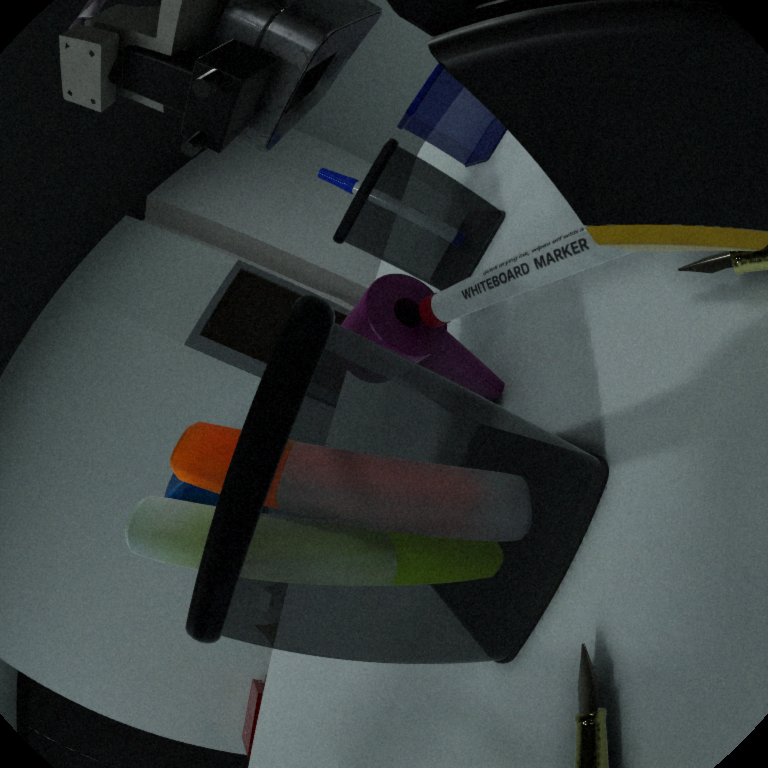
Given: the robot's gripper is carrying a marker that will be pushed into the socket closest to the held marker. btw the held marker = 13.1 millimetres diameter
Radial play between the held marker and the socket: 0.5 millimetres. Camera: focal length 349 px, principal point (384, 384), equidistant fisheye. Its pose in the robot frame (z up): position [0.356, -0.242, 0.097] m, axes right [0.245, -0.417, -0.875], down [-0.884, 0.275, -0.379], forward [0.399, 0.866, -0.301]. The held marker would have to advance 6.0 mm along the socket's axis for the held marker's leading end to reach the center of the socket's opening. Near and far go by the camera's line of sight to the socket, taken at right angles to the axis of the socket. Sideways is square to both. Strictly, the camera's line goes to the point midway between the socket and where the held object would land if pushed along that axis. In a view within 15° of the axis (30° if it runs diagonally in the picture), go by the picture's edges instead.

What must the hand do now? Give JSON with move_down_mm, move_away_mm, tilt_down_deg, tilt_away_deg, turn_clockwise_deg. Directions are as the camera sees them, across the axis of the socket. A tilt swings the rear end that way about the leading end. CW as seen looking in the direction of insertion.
{"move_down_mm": -6.1, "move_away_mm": -3.7, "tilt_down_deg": -11, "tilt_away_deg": 0, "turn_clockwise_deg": 0}
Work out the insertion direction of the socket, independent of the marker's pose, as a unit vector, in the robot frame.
[0.00, 1.00, 0.00]
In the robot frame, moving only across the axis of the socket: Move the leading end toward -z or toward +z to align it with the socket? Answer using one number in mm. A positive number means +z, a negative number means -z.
7.1
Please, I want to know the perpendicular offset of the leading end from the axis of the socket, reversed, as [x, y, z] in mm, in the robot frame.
[-0.5, 0.0, 7.1]
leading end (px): (430, 312)
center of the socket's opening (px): (409, 312)
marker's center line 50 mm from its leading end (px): (530, 269)
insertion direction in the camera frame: [-0.42, 0.28, 0.87]
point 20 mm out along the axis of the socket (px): (434, 289)
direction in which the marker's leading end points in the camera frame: [-0.54, 0.13, 0.83]
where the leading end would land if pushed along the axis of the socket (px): (423, 318)
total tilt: 11°
